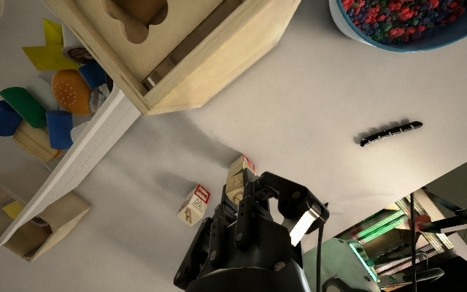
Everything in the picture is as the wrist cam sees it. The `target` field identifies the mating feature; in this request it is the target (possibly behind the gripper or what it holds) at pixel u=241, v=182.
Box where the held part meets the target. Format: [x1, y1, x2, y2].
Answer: [200, 120, 300, 220]
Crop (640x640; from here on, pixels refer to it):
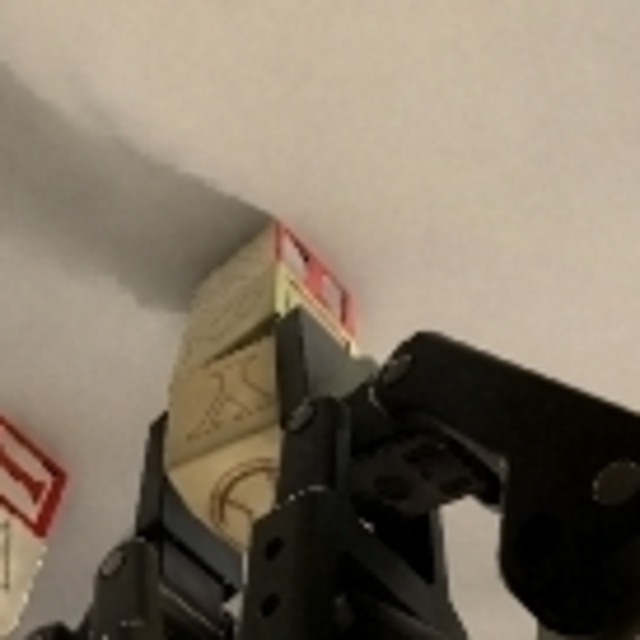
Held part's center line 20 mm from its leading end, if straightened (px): (262, 458)
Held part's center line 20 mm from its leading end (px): (270, 463)
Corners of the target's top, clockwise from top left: (165, 393), (274, 309), (366, 408), (256, 486)
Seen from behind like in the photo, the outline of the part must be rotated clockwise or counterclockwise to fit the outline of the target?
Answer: counterclockwise
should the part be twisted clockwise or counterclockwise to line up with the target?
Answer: counterclockwise
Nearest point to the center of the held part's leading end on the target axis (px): (264, 406)
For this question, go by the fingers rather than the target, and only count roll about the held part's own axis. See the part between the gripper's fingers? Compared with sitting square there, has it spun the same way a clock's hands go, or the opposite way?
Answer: It has spun the same way as a clock's hands, by 16°.
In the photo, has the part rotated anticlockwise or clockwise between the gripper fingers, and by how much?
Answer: It has rotated 16° clockwise between the fingers.
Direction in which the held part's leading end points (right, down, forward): [0.01, -0.34, 0.94]
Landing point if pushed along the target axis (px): (266, 399)
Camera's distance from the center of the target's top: 21.7 cm
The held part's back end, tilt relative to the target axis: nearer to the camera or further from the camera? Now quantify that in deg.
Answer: 3 degrees further
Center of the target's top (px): (265, 400)
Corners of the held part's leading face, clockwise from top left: (169, 379), (299, 320), (360, 429), (234, 483)
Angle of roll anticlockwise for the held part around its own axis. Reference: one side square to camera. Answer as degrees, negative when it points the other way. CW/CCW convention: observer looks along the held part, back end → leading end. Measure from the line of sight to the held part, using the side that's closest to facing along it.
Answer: 23
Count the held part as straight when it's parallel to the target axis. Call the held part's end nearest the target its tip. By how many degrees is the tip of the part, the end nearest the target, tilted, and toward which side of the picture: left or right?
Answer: 4° to the left
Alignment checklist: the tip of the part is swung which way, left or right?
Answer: left
